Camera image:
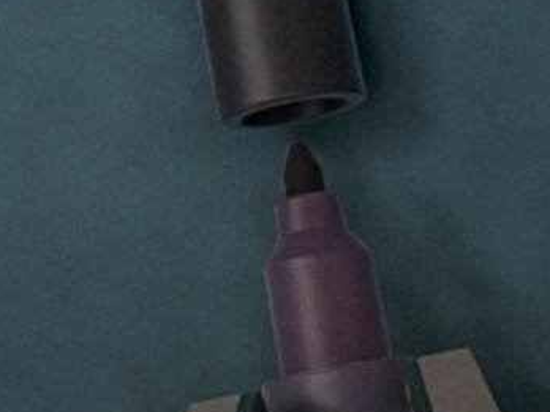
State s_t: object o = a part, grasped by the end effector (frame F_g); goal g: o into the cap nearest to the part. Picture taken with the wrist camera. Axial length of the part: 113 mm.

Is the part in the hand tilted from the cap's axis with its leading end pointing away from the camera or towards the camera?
away

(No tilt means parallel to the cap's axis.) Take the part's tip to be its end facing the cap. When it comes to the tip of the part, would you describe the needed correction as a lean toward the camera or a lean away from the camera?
Toward

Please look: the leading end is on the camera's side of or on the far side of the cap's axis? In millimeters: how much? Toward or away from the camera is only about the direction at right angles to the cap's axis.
7.8 mm to the camera's side
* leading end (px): [296, 142]
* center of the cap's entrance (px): [293, 112]
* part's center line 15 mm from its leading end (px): [320, 274]
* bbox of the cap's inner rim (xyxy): [240, 98, 345, 125]
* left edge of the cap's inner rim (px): [240, 122]
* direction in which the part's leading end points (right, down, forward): [-0.17, -0.97, 0.19]
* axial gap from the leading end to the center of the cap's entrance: 4.9 mm
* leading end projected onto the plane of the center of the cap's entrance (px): [288, 100]
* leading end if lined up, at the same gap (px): [301, 152]
